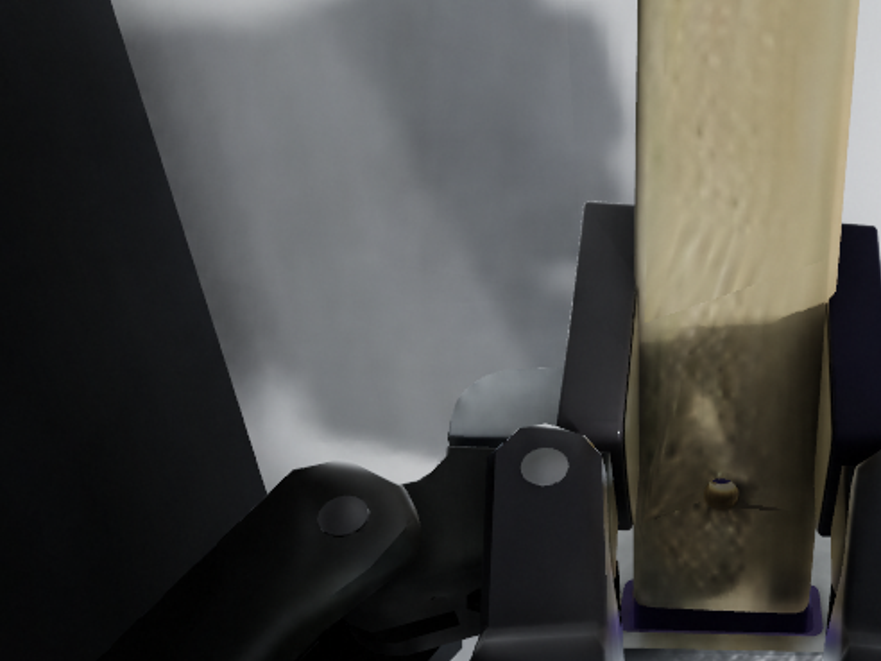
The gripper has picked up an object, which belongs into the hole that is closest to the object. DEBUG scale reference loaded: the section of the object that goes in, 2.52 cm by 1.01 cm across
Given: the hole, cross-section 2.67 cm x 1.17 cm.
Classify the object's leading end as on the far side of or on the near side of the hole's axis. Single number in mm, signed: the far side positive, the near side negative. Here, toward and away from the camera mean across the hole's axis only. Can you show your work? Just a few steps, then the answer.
Leading end at [722, 598], hole at [722, 606]
Gap along the axis ≈ 1.2 mm
Pushed straight in, it lands at [721, 604]
Its miss has a component of 1.8 px to the far side
Scale that way ≈ 4.11 px/mm
Offset = 1.8 / 4.11 = 0.4 mm
So: 0.4
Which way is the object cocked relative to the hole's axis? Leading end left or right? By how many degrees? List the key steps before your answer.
Leading end at [722, 598]
50 mm back along its center line: [740, 248]
If it were straight, that would be at [738, 262]
The difference has a component of 2.0 px right
At about 8.29 px/mm, that's 2.0 / 8.29 = 0.2 mm
Its tail end leans asin(0.2 / 50) = 0° that way
So: 0 degrees
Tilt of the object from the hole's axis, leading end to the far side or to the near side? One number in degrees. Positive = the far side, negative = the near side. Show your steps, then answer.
If it were straight, the object would be seen about 53° from end-on
It's seen about 61° from end-on
Its tail end leans 61 - 53 = 8° to the far side, so its leading end points to the near side
So: -8
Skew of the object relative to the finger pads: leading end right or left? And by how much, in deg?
left, 1 degree
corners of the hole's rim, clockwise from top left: [633, 580], [809, 586], [814, 633], [627, 629]
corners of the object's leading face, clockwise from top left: [639, 579], [802, 585], [807, 617], [634, 612]
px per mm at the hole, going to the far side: 4.1
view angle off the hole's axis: 52 degrees
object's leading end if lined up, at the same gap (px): [723, 600]
